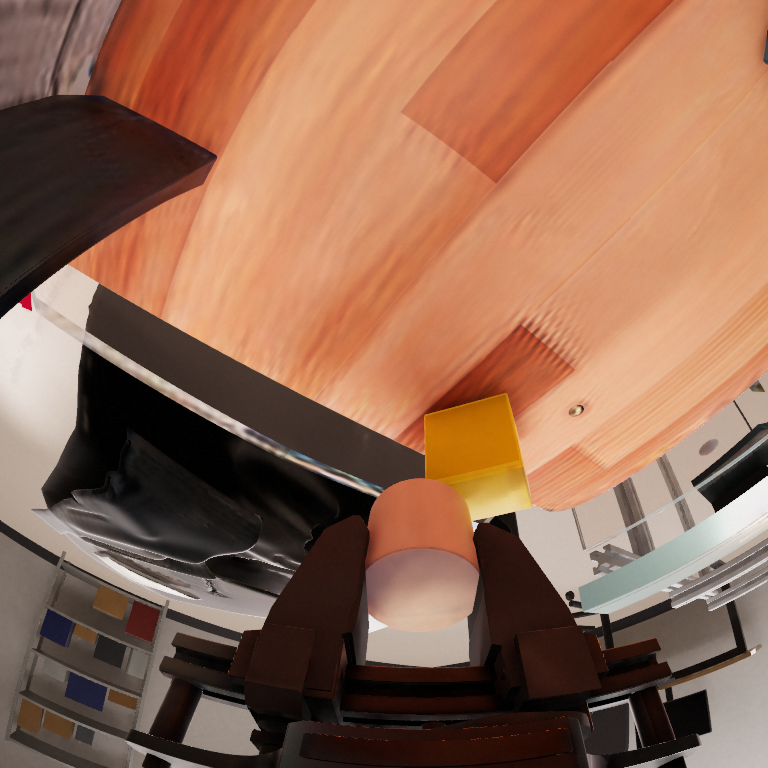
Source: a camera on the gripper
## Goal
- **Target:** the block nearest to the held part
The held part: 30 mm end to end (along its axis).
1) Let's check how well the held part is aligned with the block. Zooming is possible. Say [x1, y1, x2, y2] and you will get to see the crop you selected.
[170, 280, 570, 680]
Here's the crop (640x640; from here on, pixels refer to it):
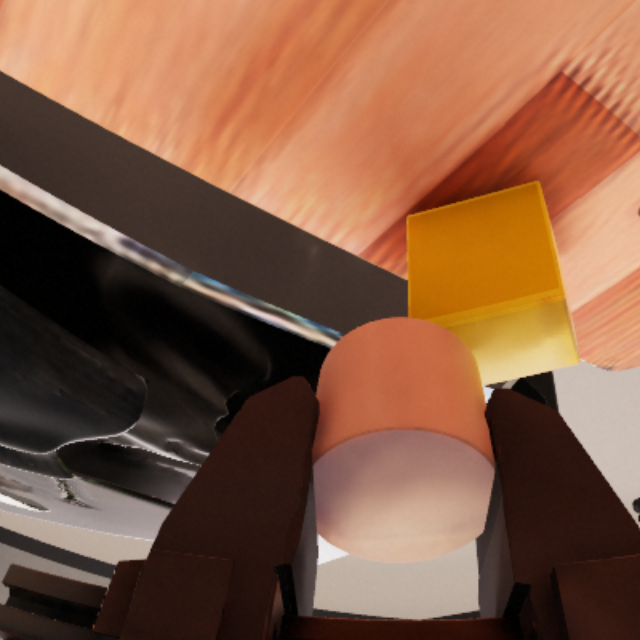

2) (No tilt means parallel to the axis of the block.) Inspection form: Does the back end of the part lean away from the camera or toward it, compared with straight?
The back end leans 26° toward the camera.

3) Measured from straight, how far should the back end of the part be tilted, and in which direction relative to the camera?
26°, away from the camera

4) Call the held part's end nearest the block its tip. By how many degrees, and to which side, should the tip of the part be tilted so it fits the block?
3° to the right

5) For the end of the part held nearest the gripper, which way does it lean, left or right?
right

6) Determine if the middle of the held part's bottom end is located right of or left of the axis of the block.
left

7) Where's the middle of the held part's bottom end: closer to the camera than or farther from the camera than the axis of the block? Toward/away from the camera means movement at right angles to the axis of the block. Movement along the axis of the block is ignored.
closer

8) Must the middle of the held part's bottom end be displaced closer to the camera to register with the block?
no
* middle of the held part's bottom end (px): (399,384)
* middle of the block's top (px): (501,350)
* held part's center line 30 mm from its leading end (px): (401,503)
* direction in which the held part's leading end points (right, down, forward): [0.07, -0.27, 0.96]
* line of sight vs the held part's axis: 36°
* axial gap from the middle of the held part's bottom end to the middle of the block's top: 8.8 mm
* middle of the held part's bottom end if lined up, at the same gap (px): (505,390)
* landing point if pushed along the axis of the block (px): (399,344)
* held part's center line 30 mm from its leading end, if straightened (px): (398,545)
